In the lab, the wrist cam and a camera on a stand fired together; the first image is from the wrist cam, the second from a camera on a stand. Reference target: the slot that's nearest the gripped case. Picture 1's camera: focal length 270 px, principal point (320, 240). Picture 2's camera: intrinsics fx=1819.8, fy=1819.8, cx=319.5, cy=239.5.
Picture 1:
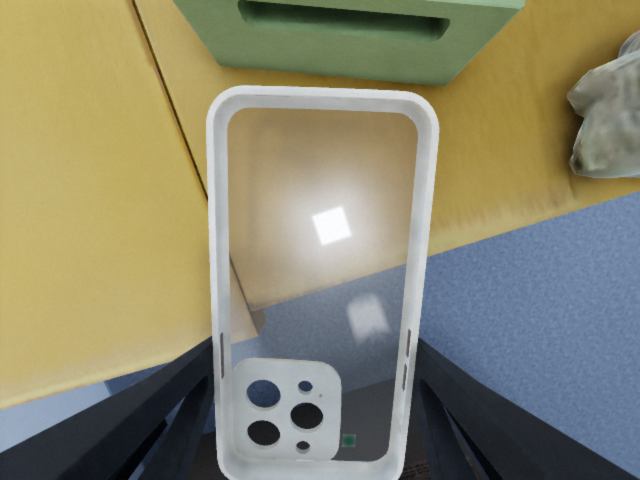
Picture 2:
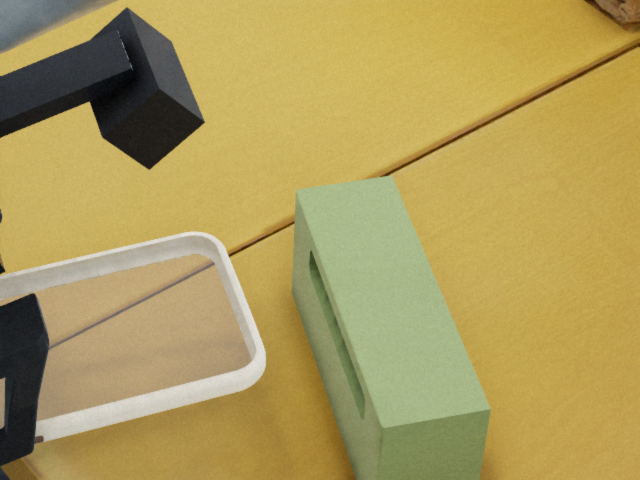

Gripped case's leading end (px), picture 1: (323, 90)
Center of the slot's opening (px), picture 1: (342, 22)
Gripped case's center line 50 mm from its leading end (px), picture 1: (318, 242)
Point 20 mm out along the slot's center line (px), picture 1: (337, 77)
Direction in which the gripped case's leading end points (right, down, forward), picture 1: [0.03, -0.98, -0.17]
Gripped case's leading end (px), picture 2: (245, 300)
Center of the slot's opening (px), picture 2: (336, 333)
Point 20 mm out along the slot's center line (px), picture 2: (283, 341)
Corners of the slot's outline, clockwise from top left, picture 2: (310, 246), (365, 399), (363, 425), (308, 272)
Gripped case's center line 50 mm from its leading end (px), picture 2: (110, 333)
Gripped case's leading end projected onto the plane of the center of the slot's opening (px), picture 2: (335, 286)
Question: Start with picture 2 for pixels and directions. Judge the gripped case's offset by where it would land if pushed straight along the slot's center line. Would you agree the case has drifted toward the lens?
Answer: Yes
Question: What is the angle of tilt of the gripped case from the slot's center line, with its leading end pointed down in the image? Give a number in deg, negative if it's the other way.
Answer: -5
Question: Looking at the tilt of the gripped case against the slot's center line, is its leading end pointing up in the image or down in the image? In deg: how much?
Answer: Up, 5°
